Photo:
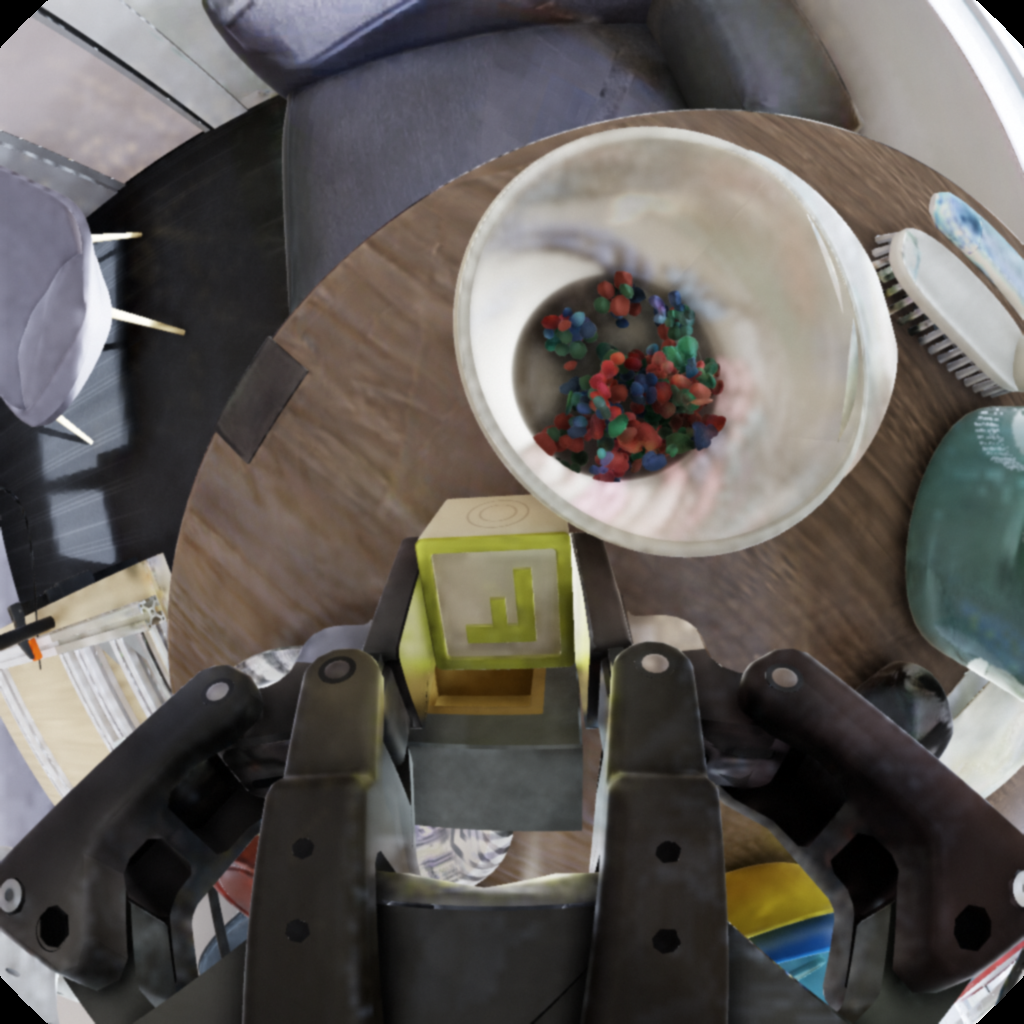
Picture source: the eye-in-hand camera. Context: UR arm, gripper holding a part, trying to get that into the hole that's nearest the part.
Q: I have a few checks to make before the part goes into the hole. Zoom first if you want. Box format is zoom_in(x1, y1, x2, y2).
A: zoom_in(390, 400, 780, 790)
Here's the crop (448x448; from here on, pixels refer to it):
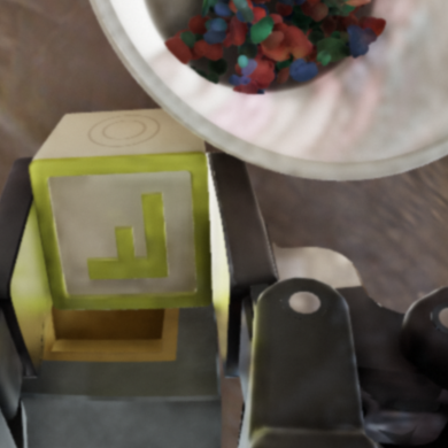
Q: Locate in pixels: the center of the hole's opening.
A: (95, 311)
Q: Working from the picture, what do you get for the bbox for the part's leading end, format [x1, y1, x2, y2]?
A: [53, 229, 212, 310]
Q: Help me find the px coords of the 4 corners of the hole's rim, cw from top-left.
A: (47, 279), (168, 278), (160, 352), (7, 349)
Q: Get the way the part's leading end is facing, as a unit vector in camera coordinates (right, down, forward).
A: [0.07, 0.96, 0.28]
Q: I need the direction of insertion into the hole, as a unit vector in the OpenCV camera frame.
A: [0.07, 0.98, 0.17]
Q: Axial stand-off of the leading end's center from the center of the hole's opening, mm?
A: 11.4 mm
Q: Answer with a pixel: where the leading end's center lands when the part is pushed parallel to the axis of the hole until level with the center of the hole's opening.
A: (141, 314)
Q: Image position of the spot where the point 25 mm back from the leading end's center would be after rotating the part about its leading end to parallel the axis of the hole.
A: (127, 146)
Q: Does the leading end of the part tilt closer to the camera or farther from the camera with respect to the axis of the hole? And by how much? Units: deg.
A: Farther, 6°
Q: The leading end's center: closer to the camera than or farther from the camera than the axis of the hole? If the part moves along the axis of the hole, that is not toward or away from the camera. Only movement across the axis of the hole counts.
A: Closer
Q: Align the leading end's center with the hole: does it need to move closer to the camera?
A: No
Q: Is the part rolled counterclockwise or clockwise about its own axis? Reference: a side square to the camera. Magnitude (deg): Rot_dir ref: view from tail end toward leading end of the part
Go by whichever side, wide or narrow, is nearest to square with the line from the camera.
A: Clockwise, 6°
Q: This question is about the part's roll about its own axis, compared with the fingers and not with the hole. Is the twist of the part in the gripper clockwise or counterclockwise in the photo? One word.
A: clockwise
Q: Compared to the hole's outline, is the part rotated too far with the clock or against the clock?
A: against
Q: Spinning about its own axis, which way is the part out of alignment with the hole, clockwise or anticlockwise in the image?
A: It's out anticlockwise.
